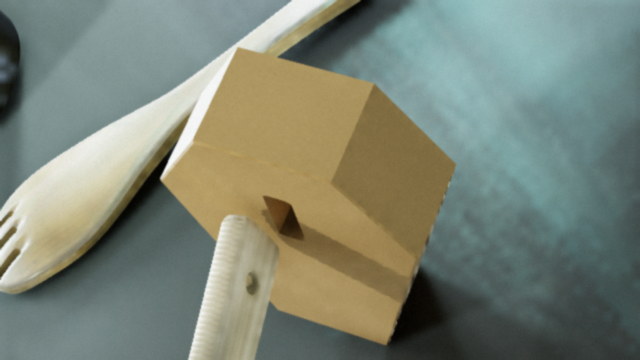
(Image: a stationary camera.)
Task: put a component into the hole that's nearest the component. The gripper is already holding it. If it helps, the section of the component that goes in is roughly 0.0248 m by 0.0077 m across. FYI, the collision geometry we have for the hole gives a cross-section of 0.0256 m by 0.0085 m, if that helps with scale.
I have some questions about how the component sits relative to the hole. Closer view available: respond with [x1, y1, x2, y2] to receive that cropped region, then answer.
[110, 120, 350, 360]
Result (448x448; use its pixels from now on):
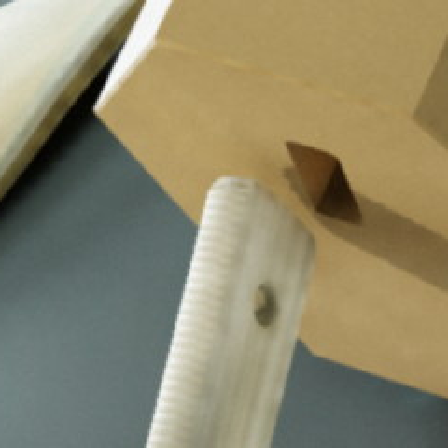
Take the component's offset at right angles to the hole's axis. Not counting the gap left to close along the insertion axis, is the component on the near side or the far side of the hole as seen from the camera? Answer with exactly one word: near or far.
far
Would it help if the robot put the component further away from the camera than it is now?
No
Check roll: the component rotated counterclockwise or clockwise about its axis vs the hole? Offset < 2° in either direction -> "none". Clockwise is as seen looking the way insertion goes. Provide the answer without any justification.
counterclockwise
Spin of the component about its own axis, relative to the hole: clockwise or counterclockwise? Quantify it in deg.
counterclockwise, 13°
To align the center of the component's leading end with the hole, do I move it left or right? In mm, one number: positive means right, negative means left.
7
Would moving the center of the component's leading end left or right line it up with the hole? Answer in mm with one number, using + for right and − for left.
7
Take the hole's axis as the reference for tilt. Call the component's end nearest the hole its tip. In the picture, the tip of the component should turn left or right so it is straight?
right
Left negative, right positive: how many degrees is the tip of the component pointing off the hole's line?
-9°
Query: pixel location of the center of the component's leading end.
[270, 201]
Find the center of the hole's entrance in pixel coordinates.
[326, 184]
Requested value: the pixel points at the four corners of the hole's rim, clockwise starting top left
[282, 138], [336, 154], [367, 228], [316, 213]
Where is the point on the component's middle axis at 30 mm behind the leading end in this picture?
[218, 390]
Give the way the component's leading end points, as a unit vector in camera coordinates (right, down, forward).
[0.23, -0.90, 0.38]
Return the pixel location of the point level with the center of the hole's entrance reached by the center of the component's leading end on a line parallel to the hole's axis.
[279, 179]
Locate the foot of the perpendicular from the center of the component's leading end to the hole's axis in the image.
[316, 206]
